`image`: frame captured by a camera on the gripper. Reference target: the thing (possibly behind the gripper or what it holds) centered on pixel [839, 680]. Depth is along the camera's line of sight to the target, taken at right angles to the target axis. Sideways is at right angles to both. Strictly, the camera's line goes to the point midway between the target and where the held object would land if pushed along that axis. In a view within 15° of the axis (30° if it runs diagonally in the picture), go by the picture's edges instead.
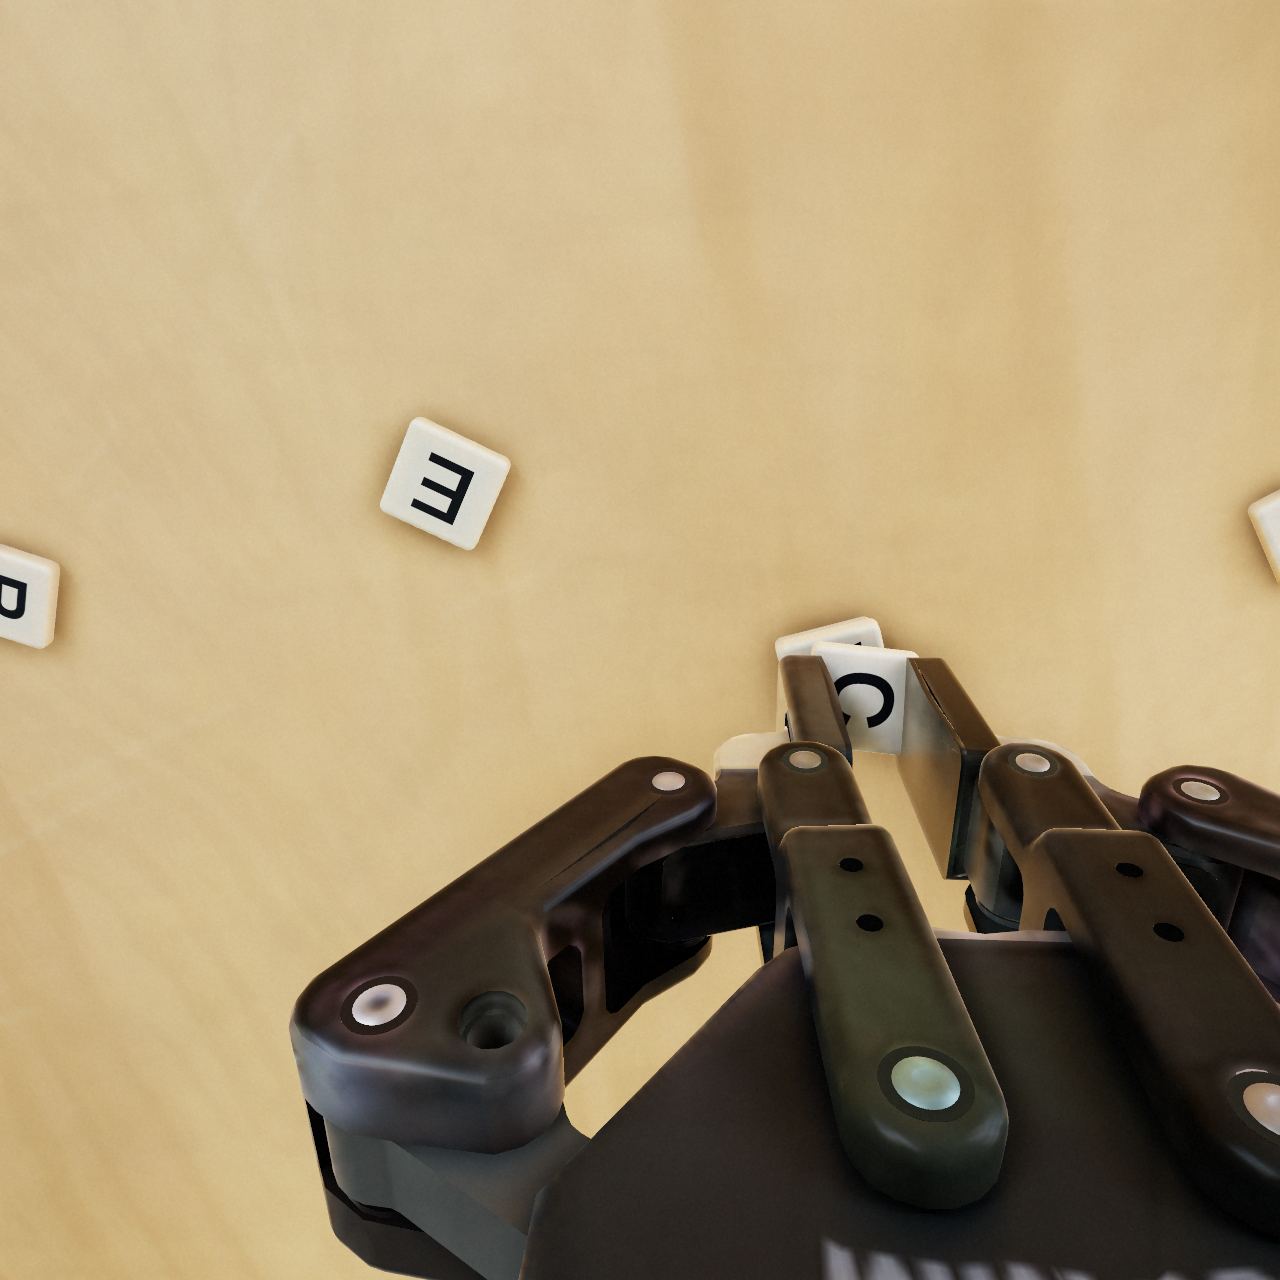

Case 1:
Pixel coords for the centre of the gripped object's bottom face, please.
(856, 694)

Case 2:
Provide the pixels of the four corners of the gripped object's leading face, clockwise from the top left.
(812, 638), (918, 650), (899, 749), (797, 737)

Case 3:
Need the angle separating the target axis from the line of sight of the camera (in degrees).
28.7

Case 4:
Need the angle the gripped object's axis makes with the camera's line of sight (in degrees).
20.9

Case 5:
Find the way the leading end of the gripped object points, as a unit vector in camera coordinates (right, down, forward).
[0.05, -0.26, 0.96]

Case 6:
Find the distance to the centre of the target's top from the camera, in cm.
18.2 cm

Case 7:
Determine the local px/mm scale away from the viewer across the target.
4.7

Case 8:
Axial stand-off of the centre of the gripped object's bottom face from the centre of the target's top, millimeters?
7.6 mm

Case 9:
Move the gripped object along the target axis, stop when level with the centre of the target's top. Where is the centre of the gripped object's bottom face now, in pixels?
(850, 675)

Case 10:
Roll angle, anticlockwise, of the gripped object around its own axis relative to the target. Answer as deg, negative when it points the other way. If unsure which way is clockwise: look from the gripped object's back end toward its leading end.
-22.4

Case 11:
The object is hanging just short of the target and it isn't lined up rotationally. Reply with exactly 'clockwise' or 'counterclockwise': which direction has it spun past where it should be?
clockwise

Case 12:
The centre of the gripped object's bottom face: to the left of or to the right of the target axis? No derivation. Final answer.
Right

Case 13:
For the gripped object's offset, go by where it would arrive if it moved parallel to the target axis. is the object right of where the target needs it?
yes

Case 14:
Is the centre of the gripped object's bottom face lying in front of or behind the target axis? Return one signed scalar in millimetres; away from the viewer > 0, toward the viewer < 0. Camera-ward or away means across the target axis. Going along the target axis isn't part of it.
-0.3

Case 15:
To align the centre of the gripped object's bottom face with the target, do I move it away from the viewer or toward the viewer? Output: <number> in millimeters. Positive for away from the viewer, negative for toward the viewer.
0.3

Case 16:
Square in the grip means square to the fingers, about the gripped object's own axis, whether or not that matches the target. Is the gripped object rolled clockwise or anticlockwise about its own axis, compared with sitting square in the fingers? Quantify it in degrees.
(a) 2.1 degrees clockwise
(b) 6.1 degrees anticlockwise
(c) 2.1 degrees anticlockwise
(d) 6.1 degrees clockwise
d

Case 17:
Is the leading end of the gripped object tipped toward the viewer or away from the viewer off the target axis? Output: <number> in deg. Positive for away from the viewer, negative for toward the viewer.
9.2

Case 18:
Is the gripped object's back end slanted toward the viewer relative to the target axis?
Yes

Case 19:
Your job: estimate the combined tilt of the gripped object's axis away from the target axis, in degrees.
9.8
